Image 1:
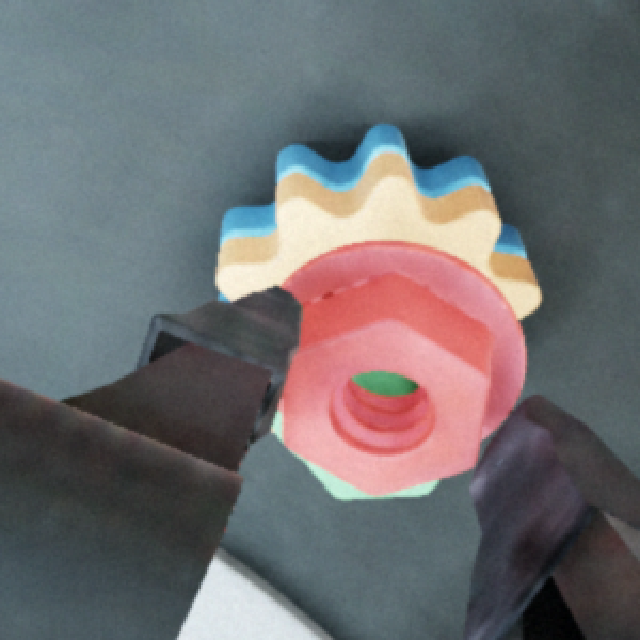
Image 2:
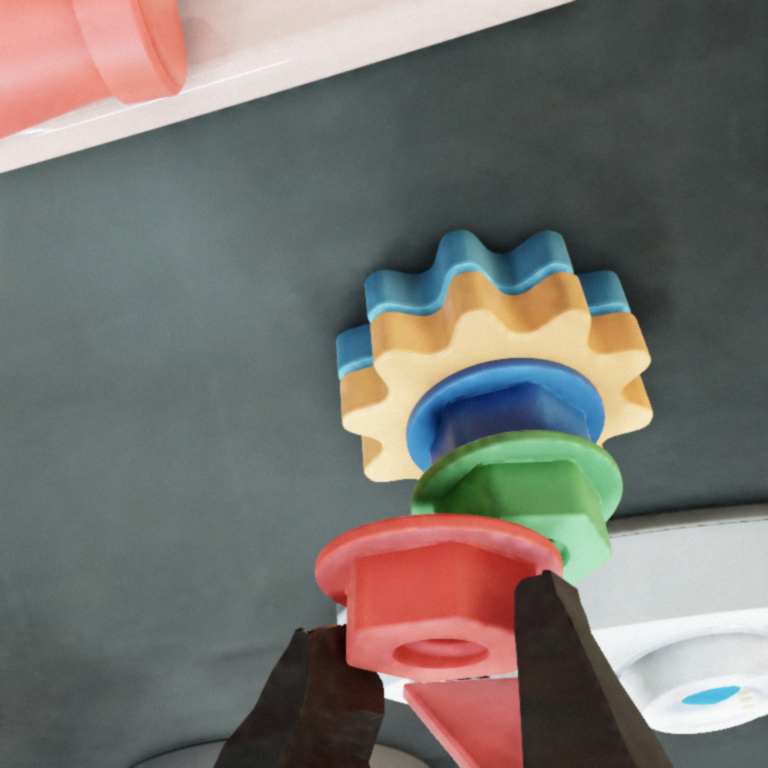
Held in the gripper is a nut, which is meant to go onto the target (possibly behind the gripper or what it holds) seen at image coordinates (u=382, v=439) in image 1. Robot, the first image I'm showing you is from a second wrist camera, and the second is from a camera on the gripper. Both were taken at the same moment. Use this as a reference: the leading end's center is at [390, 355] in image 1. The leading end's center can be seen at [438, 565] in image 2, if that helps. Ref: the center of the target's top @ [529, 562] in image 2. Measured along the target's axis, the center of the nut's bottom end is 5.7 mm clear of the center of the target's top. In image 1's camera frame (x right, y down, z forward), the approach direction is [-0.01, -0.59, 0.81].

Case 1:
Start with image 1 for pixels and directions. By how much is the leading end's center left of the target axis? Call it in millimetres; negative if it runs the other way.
-3
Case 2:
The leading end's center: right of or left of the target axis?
Right
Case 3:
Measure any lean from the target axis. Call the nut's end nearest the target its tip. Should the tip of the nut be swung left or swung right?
It should be swung left.
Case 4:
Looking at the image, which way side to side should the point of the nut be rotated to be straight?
Left
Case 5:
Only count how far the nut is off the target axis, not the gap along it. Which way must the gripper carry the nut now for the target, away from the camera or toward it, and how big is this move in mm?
Away from the camera, 18 mm.
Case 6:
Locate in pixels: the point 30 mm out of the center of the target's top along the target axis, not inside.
[401, 594]
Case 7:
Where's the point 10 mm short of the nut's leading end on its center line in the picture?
[383, 401]
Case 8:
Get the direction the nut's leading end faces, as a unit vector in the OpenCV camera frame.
[0.15, -0.59, 0.79]
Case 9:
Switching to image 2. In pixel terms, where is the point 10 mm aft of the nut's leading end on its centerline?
[440, 635]
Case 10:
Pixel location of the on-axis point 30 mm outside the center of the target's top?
[570, 759]
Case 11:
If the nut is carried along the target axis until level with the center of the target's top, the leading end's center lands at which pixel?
[433, 530]
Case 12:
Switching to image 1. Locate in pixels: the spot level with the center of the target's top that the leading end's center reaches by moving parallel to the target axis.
[386, 330]
